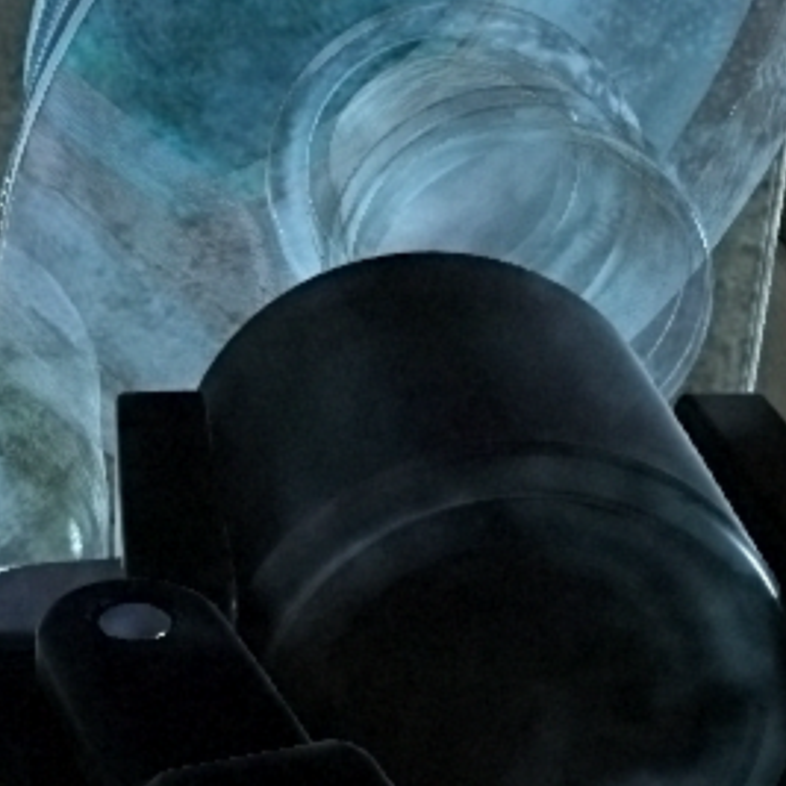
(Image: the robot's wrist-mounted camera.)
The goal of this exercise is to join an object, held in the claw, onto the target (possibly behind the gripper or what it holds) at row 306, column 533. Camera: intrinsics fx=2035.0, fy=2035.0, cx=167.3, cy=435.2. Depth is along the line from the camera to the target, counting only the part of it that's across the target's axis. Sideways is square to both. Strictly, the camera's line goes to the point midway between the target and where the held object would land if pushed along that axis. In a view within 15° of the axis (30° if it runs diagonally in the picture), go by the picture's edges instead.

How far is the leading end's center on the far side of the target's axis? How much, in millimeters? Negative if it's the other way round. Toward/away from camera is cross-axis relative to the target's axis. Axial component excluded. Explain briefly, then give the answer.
Leading end at [419, 476], target at [533, 306]
Gap along the axis ≈ 18.8 mm
Pushed straight on, it lands at [389, 396]
Its miss has a component of 17.6 px to the far side
Scale that way ≈ 9.7 px/mm
Offset = 17.6 / 9.7 = 1.8 mm
=> 1.8
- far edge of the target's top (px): [604, 455]
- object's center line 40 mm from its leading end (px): [509, 708]
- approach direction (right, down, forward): [-0.04, -0.39, 0.92]
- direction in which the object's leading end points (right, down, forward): [-0.04, -0.38, 0.92]
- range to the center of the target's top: 19.5 cm
